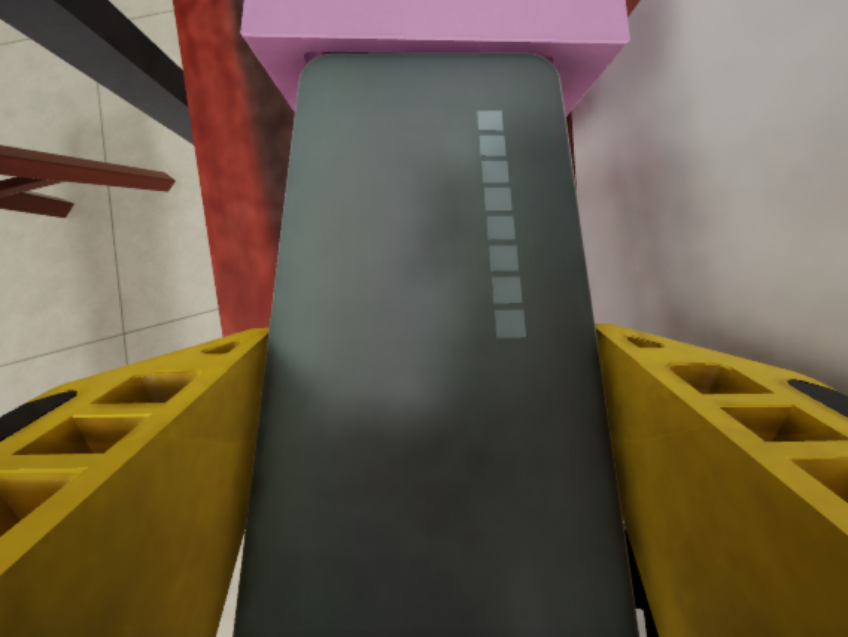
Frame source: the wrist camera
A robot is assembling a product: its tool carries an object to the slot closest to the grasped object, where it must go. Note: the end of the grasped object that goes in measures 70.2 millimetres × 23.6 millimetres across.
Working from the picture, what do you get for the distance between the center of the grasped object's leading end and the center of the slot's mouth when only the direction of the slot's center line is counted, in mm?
2 mm
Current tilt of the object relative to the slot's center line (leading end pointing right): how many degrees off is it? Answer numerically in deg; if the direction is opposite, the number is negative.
-1
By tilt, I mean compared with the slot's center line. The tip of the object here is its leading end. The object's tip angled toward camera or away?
away
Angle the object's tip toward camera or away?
toward
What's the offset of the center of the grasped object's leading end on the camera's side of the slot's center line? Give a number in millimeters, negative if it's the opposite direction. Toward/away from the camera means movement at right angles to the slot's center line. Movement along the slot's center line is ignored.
3
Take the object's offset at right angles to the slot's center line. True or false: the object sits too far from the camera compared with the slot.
False
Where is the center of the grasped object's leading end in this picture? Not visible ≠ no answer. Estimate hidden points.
[429, 76]
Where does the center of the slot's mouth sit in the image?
[429, 76]
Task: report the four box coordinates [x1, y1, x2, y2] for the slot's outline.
[300, 50, 557, 97]
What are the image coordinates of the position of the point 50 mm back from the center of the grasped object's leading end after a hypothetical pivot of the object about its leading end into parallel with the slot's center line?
[429, 243]
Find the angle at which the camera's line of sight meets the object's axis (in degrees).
52 degrees
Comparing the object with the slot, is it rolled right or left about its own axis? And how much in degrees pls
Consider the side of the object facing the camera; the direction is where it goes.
left, 1 degree
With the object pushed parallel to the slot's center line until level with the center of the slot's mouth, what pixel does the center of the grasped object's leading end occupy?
[429, 70]
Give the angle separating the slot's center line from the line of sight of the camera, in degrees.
60 degrees
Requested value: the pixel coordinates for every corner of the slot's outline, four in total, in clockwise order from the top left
[300, 50], [557, 55], [532, 97], [321, 94]
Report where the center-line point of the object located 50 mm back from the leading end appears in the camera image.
[431, 239]
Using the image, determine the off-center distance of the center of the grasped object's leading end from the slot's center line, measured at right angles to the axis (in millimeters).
3 mm
